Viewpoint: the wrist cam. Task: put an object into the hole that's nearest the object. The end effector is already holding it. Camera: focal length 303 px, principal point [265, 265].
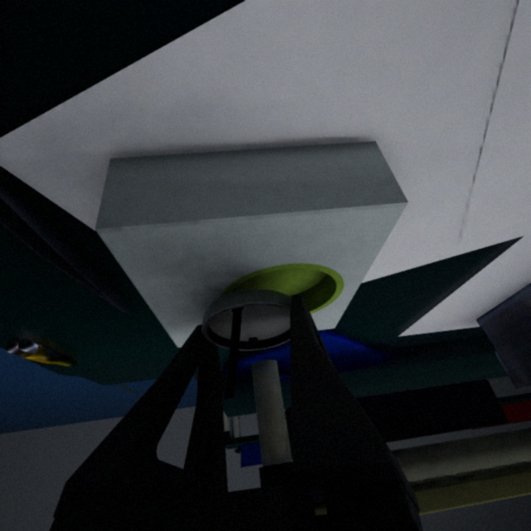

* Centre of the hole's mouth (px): [282, 297]
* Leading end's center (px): [252, 313]
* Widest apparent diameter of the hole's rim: 111 px
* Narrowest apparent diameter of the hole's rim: 49 px
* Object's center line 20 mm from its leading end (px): [255, 352]
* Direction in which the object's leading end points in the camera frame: [-0.09, -0.77, 0.63]
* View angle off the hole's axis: 64°
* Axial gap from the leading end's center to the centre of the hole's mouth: 4.6 mm
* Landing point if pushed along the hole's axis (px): [251, 304]
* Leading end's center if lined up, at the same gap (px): [283, 306]
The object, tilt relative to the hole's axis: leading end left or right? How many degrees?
2° right
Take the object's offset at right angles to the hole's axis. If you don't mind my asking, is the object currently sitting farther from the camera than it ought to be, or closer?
farther
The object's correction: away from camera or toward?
Toward the camera.
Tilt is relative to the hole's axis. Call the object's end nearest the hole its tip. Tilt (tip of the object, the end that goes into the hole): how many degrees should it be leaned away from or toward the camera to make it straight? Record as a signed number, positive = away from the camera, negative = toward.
-6°
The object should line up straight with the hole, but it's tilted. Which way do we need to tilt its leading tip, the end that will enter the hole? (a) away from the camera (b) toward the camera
b
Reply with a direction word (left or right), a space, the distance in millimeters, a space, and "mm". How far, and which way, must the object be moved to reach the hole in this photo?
right 15.6 mm
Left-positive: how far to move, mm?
-15.6 mm
